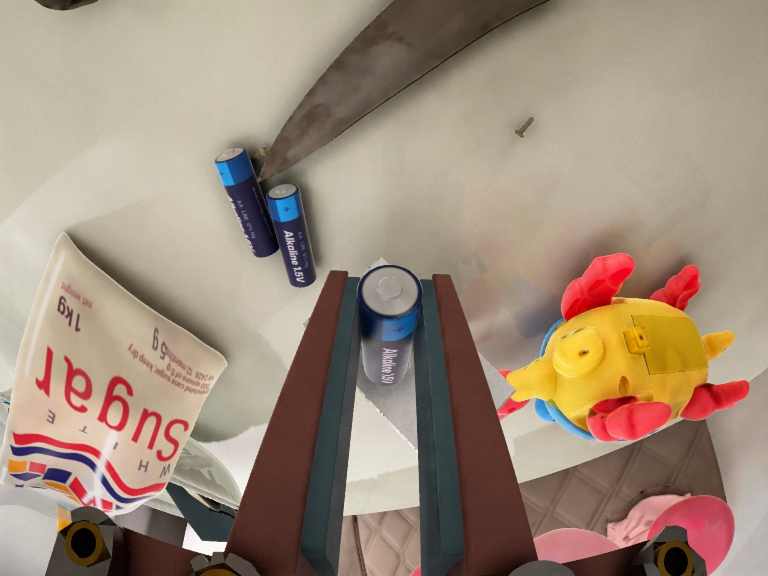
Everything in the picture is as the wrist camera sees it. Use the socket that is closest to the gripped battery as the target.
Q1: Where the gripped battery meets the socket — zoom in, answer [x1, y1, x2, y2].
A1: [320, 290, 470, 440]
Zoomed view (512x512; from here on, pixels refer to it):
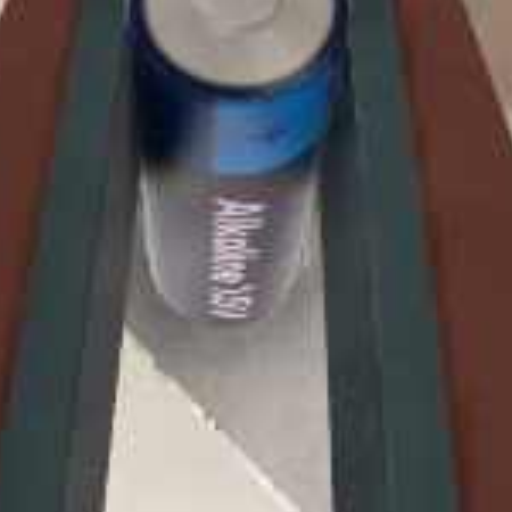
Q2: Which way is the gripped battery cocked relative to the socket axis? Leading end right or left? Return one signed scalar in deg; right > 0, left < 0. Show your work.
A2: Leading end at (223, 260)
30 mm back along its center line: (231, 130)
If it were straight, that would be at (224, 197)
The difference has a component of 7.1 px right
At about 13.55 px/mm, that's 7.1 / 13.55 = 0.5 mm
Its back end leans asin(0.5 / 30) = 1° that way, so its leading end points left
So: -1
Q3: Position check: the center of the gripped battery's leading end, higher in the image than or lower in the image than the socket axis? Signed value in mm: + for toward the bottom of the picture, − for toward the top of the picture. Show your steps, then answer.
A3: Leading end at (223, 260), socket at (230, 213)
Gap along the axis ≈ 3.2 mm
Pushed straight in, it lands at (223, 265)
Its miss has a component of 51.7 px toward the bottom of the picture
Scale that way ≈ 9.85 px/mm
Offset = 51.7 / 9.85 = 5.2 mm
So: +5.2
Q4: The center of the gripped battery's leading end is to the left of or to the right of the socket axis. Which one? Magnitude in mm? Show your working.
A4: Leading end at (223, 260), socket at (230, 213)
Gap along the axis ≈ 3.2 mm
Pushed straight in, it lands at (223, 265)
Its miss has a component of 7.5 px left
Scale that way ≈ 10.06 px/mm
Offset = 7.5 / 10.06 = 0.7 mm
So: 0.7 mm left
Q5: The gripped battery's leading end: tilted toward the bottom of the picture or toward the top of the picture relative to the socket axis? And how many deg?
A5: 10° down
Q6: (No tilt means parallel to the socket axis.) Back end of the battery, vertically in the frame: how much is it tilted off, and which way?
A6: 10°, up
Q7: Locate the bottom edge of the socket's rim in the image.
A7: (230, 305)
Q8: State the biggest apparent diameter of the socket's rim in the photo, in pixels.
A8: 186
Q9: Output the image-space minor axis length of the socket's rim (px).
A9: 180
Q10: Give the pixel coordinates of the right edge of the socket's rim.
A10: (323, 212)
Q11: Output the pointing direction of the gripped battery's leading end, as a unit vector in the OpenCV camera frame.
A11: [-0.02, 0.52, 0.86]
